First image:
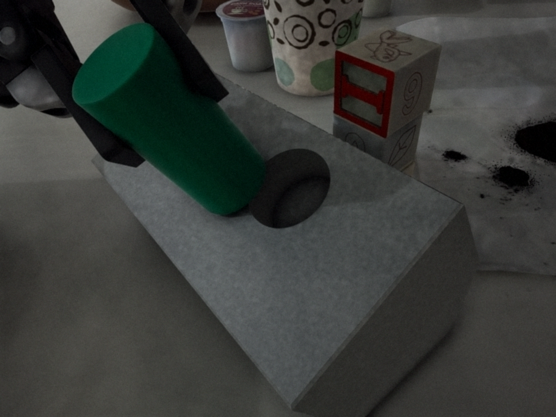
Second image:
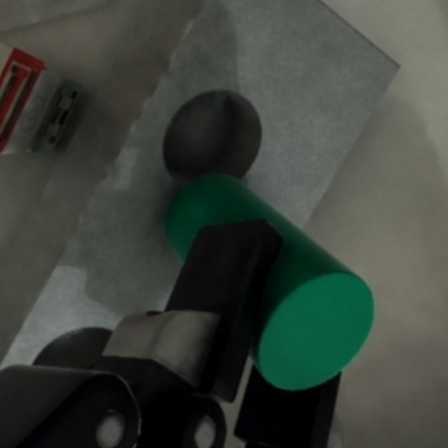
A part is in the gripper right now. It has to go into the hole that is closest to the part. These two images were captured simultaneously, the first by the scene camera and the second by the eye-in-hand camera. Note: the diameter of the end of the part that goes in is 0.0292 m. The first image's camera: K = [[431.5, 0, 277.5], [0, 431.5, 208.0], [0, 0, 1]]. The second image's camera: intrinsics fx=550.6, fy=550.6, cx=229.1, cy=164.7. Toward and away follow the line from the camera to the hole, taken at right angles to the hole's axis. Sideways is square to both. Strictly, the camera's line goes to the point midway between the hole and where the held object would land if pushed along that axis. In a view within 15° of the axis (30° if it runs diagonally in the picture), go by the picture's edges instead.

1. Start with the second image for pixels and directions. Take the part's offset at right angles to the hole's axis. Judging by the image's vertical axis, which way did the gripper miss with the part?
Down

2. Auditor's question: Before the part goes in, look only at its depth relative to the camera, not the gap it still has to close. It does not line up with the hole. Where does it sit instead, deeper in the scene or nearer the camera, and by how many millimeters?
Deeper in the scene, 14.7 mm

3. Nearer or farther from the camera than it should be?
farther
